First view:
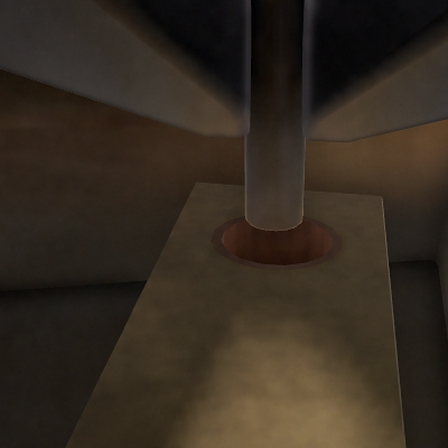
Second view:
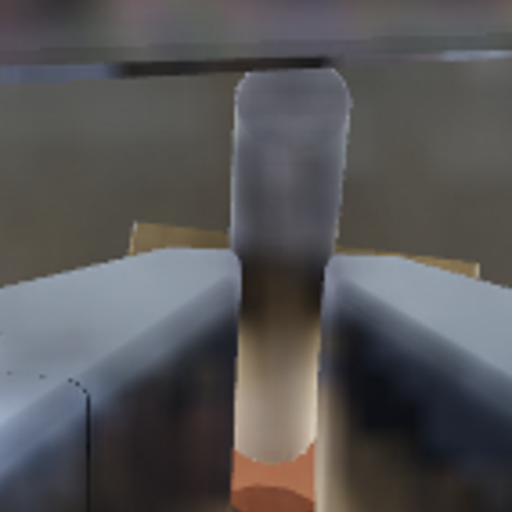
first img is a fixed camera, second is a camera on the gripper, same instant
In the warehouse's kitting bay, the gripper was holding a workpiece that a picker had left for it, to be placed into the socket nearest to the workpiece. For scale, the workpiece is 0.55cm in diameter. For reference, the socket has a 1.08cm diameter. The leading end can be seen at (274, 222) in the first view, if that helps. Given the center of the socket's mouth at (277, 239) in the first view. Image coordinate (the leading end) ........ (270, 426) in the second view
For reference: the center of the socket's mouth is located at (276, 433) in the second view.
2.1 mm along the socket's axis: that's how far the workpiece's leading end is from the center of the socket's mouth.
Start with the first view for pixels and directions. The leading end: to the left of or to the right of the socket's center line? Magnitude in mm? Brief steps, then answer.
Leading end at (274, 222), socket at (277, 239)
Gap along the axis ≈ 2.1 mm
Pushed straight in, it lands at (273, 241)
Its miss has a component of 4.1 px to the left
Scale that way ≈ 10.21 px/mm
Offset = 4.1 / 10.21 = 0.4 mm
Answer: left, 0.4 mm

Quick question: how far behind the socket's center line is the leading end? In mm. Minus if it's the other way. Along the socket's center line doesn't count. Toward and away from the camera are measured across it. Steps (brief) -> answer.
The first view: leading end at (274, 222), socket at (277, 239)
The second view: leading end at (270, 426), socket at (276, 433)
Let g be the gap along the axis, d the offset away from the first view's camera, and s the offset to the right in the first view
s ≈ -0.4 mm
In the first view it looks 1.7 mm out along the axis: 0.9 g + 0.44 d = 1.7
In the second view it looks 0.4 mm out along the axis: 0.43 g + 0.9 d + 0.04 s = 0.4
Solving: g = 2.2 mm, d = -0.6 mm
Answer: -0.6

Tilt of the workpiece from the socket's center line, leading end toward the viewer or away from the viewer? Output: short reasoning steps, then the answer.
Leading end at (274, 222)
20 mm back along its center line: (277, 8)
If it were straight, that would be at (279, 11)
The difference has a component of 2.5 px away from the viewer
At about 2.04 px/mm, that's 2.5 / 2.04 = 1.2 mm
Its tail end leans asin(1.2 / 20) = 3° that way, so its leading end points toward the viewer
Answer: toward
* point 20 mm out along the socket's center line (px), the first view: (283, 35)
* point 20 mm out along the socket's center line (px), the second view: (292, 272)
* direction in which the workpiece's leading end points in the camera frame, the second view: [0.02, 0.52, 0.85]
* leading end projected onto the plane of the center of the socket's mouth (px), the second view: (268, 442)
